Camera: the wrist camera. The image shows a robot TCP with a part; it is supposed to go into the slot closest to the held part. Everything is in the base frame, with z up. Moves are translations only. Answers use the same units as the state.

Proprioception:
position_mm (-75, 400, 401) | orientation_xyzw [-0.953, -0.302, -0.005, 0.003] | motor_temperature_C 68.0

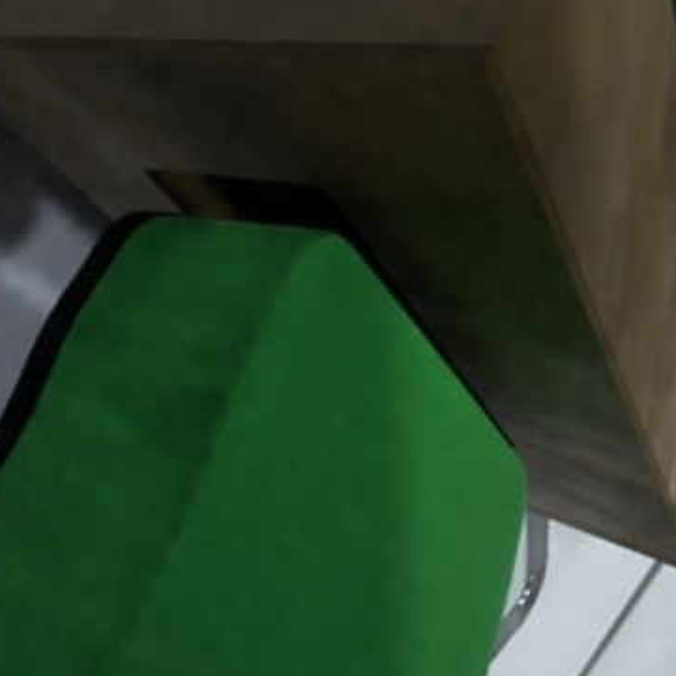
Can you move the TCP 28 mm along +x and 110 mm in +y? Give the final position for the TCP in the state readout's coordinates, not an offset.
(-47, 510, 401)
